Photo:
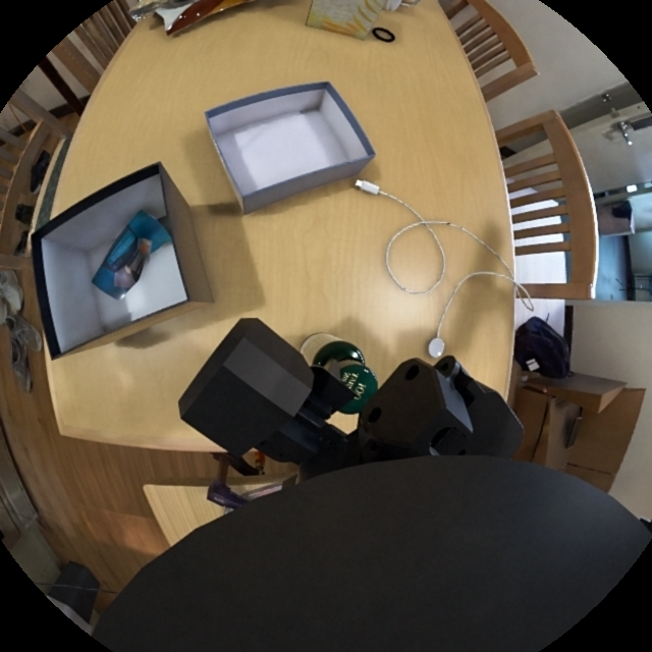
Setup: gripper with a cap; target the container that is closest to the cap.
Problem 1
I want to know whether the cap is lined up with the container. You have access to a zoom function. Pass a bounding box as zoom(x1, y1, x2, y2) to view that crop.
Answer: zoom(300, 330, 410, 440)
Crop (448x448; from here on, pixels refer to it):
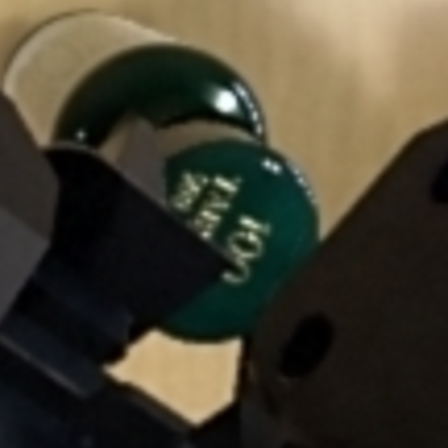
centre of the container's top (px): (201, 185)
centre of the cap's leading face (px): (192, 219)
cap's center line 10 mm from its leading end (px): (209, 234)
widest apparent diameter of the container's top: 156 px
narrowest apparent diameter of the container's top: 141 px
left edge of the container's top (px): (124, 191)
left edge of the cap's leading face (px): (94, 227)
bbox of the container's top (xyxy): [125, 109, 273, 259]
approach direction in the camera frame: [-0.25, -0.07, 0.97]
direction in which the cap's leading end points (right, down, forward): [-0.25, -0.09, 0.97]
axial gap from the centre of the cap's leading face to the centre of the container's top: 3.3 mm
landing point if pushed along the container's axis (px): (187, 215)
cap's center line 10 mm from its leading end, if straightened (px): (209, 234)

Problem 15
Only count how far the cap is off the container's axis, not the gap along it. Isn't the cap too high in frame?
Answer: No

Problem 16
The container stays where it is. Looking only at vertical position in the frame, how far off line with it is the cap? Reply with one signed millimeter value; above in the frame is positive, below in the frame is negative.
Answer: -5.8 mm
